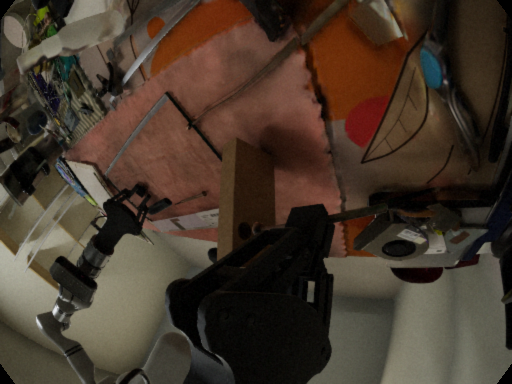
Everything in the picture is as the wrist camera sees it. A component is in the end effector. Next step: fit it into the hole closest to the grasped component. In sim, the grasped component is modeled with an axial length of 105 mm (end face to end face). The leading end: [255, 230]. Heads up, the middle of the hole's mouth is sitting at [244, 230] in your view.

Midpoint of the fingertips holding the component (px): [315, 211]
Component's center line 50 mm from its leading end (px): [333, 215]
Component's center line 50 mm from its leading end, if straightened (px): [331, 218]
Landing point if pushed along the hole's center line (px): [236, 232]

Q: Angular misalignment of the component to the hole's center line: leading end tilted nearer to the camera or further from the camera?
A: Nearer

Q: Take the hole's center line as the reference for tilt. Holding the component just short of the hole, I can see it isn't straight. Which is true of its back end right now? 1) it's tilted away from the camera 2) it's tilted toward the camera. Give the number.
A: 1

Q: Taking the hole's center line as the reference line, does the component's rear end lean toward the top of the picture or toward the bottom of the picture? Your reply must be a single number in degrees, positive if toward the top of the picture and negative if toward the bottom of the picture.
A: 1

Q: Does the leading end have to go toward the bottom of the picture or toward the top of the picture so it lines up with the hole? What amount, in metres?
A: Up, 0.0003 m

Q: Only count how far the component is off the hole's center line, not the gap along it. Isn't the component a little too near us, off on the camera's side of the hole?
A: Yes
